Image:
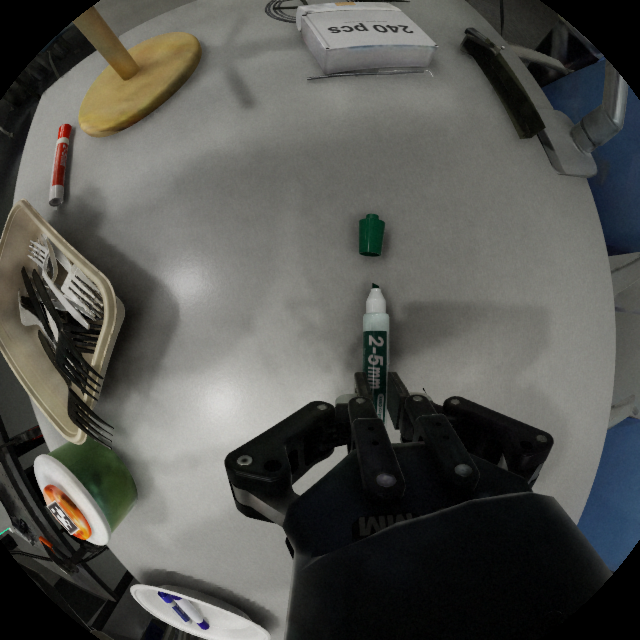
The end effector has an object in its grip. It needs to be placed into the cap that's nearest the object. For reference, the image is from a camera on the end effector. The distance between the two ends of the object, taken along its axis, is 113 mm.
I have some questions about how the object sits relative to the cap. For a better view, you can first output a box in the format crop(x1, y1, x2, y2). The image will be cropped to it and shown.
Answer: crop(320, 220, 440, 340)
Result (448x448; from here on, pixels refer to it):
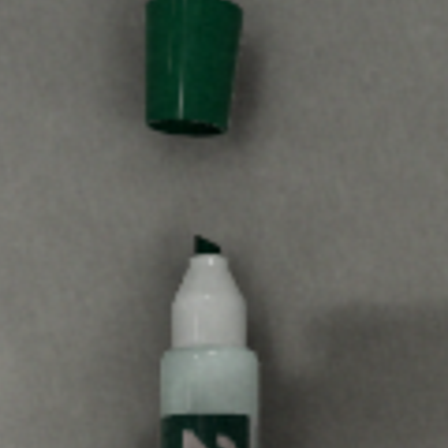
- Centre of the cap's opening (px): [186, 128]
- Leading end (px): [202, 234]
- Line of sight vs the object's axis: 74°
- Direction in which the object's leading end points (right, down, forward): [0.03, -0.99, 0.14]
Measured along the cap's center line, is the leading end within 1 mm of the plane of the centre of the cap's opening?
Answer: No
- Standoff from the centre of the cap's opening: 19.0 mm
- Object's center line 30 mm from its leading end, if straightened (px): [186, 399]
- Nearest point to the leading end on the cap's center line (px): [177, 231]
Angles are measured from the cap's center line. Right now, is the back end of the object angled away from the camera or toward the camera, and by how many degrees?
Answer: Toward the camera, 10 degrees
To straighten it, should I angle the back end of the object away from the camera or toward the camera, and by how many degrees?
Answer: Away from the camera, 10 degrees
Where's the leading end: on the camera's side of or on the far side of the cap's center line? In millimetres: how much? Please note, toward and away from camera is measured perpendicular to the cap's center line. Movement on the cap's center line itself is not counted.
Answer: Can't tell exactly from this view: probably between 5.0 mm to the camera's side and 9.0 mm to the far side. A closer look or another angle would help.
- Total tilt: 12°
